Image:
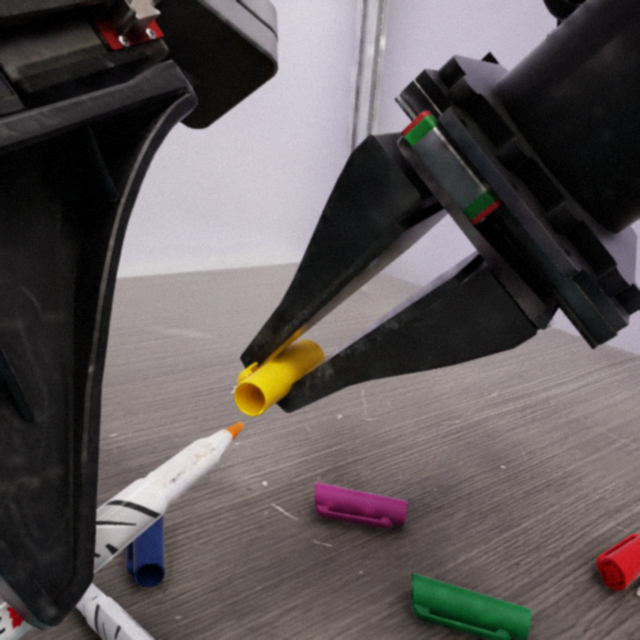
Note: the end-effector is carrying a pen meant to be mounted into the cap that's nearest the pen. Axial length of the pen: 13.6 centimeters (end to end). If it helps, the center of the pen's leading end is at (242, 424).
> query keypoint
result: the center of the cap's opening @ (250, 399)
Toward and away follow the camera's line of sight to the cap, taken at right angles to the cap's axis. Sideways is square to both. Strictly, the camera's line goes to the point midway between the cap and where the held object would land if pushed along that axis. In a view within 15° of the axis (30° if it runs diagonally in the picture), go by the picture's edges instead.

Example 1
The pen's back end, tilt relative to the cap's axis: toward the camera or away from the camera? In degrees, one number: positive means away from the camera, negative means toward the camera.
8
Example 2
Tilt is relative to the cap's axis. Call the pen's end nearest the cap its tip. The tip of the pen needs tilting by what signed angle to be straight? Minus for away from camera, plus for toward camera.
-8°
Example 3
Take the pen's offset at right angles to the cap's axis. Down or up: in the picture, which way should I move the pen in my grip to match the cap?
up
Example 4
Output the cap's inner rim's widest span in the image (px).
32 px
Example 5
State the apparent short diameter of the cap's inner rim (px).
26 px
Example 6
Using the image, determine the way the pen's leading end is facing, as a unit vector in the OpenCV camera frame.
[0.48, -0.33, 0.81]
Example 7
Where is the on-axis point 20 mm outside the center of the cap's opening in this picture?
(212, 427)
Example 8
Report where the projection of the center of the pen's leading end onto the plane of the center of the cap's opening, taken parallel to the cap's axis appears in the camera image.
(256, 412)
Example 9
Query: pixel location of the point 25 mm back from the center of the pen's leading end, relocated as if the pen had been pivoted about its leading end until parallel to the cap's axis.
(190, 465)
